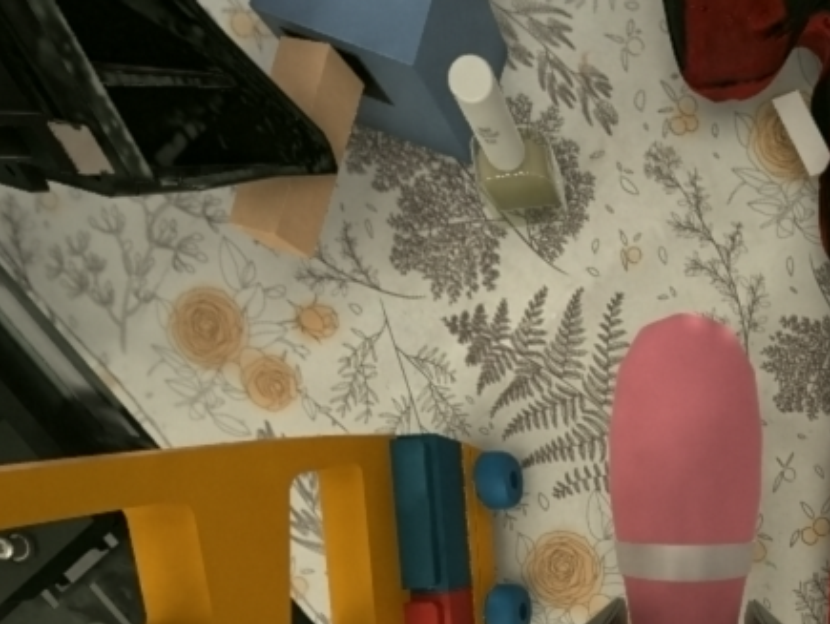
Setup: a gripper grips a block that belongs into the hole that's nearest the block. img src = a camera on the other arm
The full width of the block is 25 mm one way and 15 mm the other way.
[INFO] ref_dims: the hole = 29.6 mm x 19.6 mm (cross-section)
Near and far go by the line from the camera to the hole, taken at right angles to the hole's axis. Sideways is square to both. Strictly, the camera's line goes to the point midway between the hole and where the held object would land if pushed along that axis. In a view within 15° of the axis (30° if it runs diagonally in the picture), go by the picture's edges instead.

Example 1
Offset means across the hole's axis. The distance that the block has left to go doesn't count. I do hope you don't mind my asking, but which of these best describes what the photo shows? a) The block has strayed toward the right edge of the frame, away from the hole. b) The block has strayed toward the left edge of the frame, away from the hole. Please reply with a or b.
b

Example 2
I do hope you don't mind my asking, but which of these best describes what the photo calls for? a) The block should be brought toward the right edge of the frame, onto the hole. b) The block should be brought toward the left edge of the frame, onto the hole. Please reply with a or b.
a

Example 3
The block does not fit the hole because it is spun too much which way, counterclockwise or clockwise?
counterclockwise

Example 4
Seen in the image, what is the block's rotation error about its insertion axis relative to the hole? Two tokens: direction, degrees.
anticlockwise 11

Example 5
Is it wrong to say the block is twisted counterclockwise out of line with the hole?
No
